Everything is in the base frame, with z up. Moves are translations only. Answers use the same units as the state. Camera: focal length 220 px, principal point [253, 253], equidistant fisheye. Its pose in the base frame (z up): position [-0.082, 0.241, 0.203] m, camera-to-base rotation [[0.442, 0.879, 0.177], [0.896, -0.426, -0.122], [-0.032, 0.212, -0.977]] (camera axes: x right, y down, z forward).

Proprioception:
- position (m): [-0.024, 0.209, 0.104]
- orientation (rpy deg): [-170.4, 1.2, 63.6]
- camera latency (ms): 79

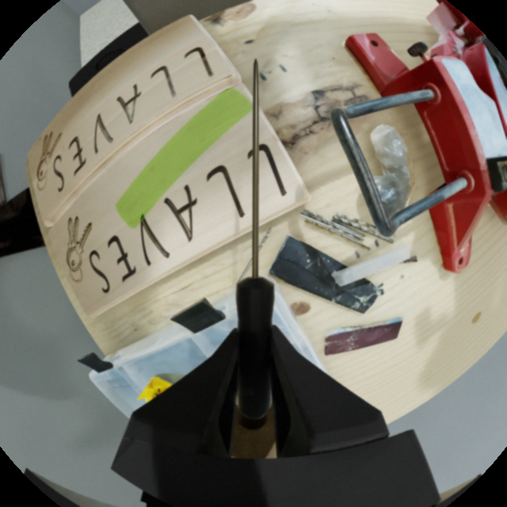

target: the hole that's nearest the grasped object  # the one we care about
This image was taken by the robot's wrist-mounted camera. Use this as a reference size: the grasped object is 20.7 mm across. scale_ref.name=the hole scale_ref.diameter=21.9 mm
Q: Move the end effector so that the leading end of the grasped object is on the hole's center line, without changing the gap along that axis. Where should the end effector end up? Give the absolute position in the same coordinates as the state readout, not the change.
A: [-0.025, 0.207, 0.093]
